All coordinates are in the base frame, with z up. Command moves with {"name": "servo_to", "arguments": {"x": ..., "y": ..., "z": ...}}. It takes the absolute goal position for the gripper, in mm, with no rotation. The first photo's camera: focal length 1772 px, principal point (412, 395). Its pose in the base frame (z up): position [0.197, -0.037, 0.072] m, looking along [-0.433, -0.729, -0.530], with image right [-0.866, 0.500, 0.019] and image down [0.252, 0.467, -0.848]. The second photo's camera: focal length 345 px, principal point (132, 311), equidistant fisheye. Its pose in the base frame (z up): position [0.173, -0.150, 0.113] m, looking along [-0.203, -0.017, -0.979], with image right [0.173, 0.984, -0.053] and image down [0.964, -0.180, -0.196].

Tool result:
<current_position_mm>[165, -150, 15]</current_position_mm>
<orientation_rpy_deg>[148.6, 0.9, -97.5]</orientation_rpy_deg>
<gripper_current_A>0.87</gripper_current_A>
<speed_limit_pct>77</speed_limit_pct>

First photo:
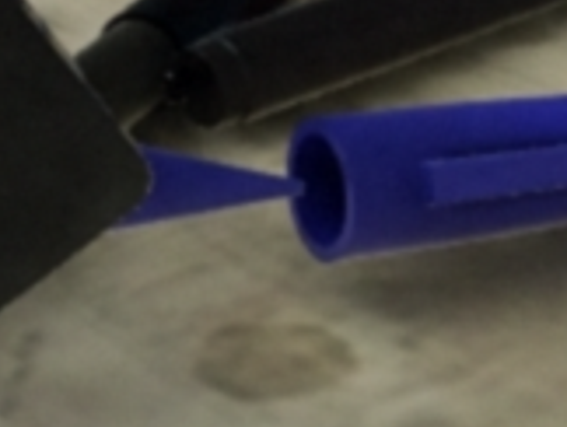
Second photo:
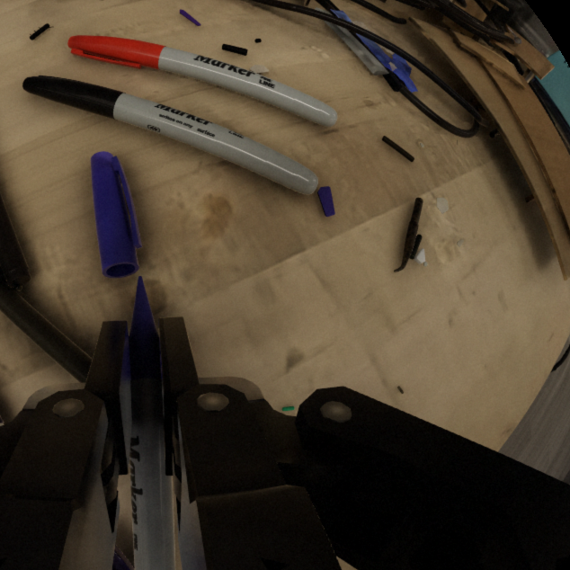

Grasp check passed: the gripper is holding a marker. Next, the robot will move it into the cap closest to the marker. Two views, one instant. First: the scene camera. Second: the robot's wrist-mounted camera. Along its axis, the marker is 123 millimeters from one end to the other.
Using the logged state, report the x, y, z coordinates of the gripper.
[165, -150, 15]
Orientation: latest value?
[148.6, 0.9, -97.5]
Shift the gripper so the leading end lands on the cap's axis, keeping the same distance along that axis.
{"name": "servo_to", "arguments": {"x": 165, "y": -156, "z": 12}}
